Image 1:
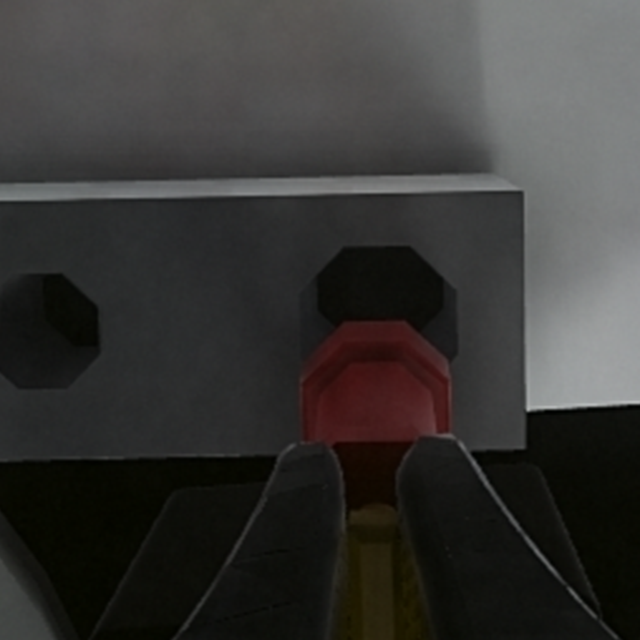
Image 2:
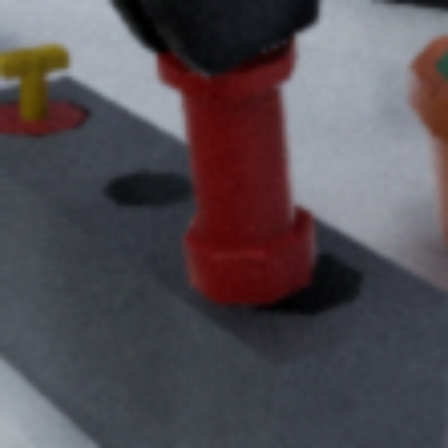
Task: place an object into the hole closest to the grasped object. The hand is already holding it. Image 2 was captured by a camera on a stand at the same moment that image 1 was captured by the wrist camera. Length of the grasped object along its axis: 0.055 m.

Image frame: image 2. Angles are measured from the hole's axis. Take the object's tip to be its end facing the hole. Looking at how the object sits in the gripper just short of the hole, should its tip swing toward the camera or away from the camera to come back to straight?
Its tip should swing 5° toward the camera.

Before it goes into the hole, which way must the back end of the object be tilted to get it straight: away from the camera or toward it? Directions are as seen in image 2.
The back end must be tilted 5° away from the camera.

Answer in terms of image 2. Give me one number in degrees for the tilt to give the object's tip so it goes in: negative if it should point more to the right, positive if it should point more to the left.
+6°

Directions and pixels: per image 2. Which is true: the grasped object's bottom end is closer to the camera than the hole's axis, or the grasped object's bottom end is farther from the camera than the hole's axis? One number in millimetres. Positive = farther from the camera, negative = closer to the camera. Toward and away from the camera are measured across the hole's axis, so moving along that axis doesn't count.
-4.1

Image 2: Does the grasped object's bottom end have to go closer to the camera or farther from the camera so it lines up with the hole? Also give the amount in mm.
farther, 4.1 mm
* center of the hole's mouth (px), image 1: (378,324)
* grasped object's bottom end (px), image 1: (375,386)
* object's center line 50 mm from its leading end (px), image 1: (377,577)
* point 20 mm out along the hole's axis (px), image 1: (377,353)
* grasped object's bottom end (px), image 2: (254,275)
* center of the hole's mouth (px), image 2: (295,281)
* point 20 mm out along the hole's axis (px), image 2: (298,170)
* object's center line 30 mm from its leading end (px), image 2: (234,107)
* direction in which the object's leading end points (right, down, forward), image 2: [0.01, 0.89, 0.45]
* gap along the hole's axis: 3.4 mm
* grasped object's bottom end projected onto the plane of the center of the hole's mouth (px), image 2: (254,293)
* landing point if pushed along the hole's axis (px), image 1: (376,380)

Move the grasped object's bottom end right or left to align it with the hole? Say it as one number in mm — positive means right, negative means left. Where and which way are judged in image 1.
0.3
